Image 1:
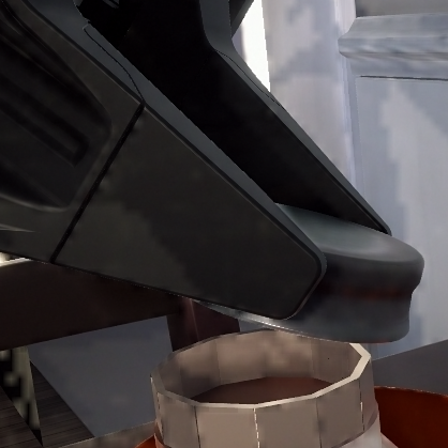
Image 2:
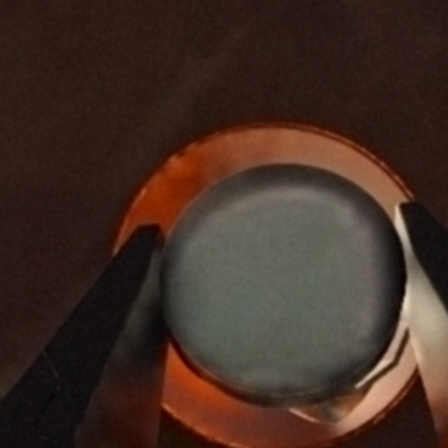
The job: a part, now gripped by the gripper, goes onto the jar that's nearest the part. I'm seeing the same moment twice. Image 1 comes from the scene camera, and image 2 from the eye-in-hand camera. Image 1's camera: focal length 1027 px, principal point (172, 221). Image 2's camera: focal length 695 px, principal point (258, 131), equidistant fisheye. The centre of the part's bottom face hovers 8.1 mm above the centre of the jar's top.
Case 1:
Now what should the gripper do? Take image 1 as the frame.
Swing the part's tail end 19 degrees to the left and 3 degrees nearer to the camera, pivoting on its leading end. Move the part 5.4 mm to the left and 7.9 mm nearer to the camera. Then guide it straight on.
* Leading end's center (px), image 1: (284, 299)
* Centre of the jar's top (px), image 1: (258, 364)
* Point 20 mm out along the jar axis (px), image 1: (245, 246)
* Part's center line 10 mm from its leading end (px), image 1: (298, 243)
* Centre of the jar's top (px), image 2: (327, 308)
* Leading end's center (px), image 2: (285, 295)
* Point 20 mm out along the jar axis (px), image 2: (351, 300)
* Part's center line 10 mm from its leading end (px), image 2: (282, 274)
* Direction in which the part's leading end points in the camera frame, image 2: [0.08, 0.57, 0.82]
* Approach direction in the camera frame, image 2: [-0.10, 0.31, 0.95]
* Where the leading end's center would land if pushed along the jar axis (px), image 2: (279, 299)
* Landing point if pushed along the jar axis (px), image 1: (289, 344)

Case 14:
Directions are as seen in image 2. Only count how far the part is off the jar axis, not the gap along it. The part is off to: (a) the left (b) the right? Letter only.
a
